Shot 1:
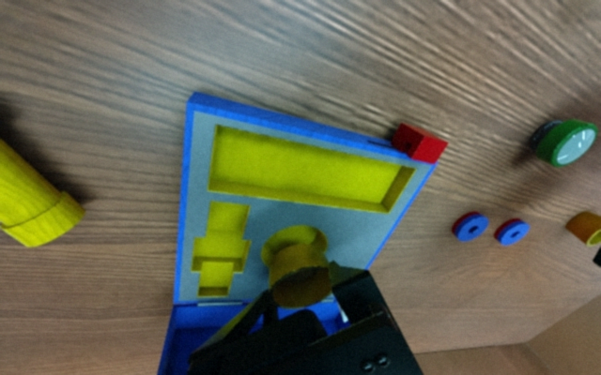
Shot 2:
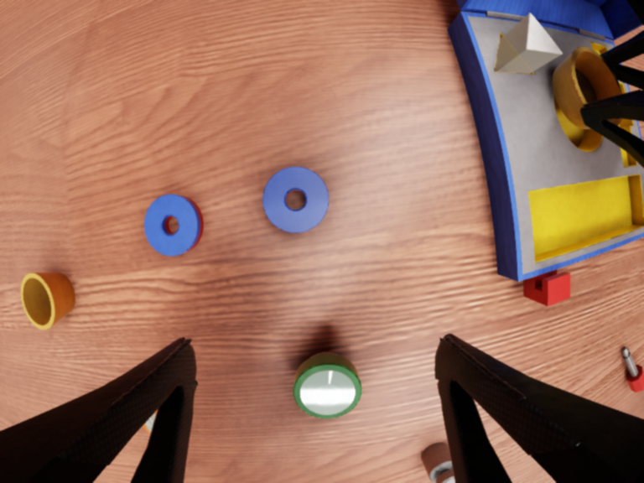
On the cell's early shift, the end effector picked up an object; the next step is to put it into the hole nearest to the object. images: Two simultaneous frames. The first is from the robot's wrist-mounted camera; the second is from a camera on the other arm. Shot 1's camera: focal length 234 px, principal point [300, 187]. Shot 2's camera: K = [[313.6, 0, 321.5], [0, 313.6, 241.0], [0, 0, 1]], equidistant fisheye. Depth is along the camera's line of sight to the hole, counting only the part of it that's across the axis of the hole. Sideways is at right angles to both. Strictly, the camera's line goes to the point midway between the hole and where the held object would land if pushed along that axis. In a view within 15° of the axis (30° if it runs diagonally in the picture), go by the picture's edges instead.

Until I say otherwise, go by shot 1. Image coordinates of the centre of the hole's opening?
[295, 251]

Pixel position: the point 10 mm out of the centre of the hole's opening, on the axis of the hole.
[297, 260]

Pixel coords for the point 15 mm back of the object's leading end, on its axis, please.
[301, 277]

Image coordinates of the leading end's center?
[297, 262]

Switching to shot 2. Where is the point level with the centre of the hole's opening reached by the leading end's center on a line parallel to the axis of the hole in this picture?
[573, 97]

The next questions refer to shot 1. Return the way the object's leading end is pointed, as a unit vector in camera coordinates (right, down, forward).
[-0.22, -0.56, 0.80]

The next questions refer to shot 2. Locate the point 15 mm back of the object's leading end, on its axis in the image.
[589, 90]

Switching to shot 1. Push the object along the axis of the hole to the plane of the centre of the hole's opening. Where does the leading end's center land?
[296, 260]

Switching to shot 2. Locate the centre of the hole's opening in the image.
[581, 112]

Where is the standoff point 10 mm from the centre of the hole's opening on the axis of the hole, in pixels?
[590, 109]

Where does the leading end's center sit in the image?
[576, 96]

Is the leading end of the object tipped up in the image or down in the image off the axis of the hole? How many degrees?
1° down
